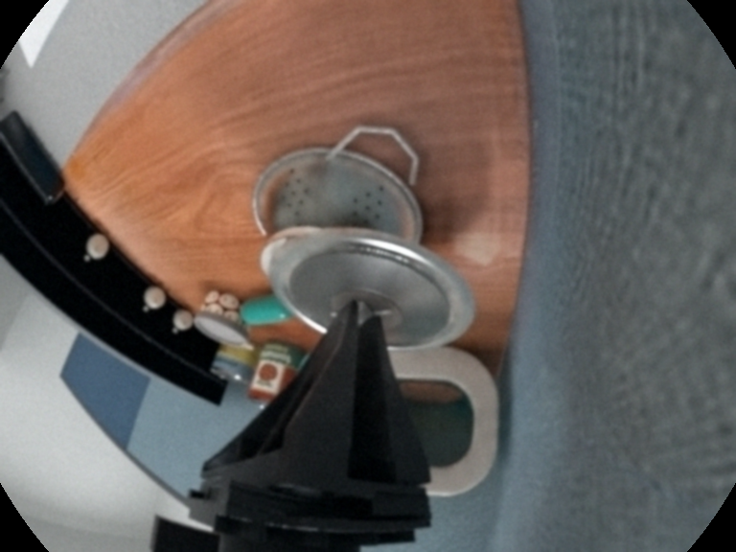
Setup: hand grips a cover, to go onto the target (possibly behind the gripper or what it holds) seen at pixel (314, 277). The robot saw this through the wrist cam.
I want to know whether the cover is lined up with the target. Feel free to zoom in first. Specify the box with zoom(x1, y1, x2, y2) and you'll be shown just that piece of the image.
zoom(210, 80, 560, 430)
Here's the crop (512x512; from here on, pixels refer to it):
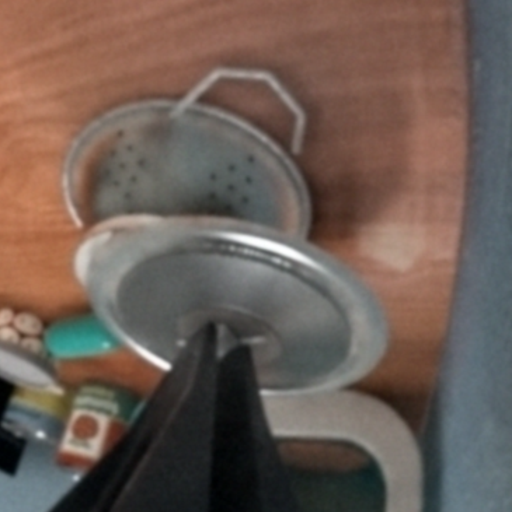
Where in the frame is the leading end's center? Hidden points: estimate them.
(231, 328)
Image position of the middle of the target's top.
(152, 288)
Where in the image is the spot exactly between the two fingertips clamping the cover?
(219, 341)
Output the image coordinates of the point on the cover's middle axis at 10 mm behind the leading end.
(224, 354)
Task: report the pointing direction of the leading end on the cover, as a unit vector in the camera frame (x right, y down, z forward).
[0.21, -0.79, 0.58]
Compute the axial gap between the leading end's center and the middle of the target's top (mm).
10.9
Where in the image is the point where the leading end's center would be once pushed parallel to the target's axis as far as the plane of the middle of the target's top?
(236, 302)
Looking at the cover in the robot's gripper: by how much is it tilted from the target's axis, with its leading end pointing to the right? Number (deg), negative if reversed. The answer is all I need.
2
